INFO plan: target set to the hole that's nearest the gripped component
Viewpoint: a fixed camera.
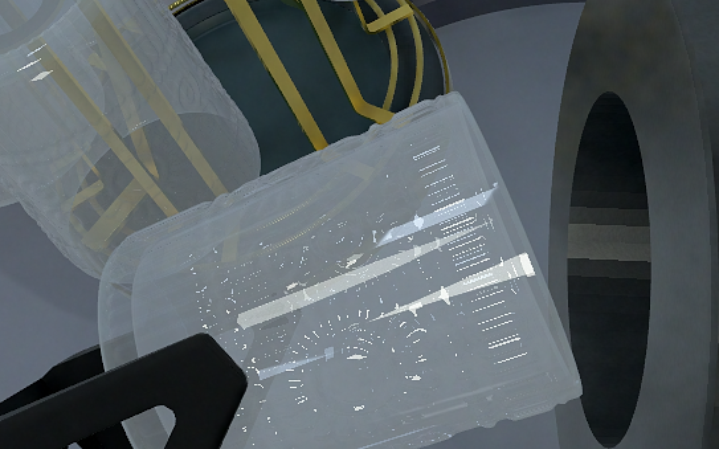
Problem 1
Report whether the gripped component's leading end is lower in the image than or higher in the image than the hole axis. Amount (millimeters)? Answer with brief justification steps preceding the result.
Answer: Leading end at (517, 237), hole at (600, 264)
Gap along the axis ≈ 19.5 mm
Pushed straight in, it lands at (598, 241)
Its miss has a component of 23.1 px toward the top of the picture
Scale that way ≈ 4.18 px/mm
Offset = 23.1 / 4.18 = 5.5 mm
Final answer: Higher, 5.5 mm
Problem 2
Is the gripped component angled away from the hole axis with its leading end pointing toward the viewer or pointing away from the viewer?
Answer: Toward
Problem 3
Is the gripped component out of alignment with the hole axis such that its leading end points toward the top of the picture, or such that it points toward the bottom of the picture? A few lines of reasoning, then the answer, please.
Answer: Leading end at (517, 237)
50 mm back along its center line: (328, 309)
If it were straight, that would be at (314, 228)
The difference has a component of 81.1 px toward the bottom of the picture
At about 4.07 px/mm, that's 81.1 / 4.07 = 19.9 mm
Its rear end leans asin(19.9 / 50) = 23° that way, so its leading end points toward the top of the picture
Final answer: Up
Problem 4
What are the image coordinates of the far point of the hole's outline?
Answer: (567, 260)
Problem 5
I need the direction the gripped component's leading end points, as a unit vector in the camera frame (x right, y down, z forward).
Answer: [0.92, -0.37, -0.08]
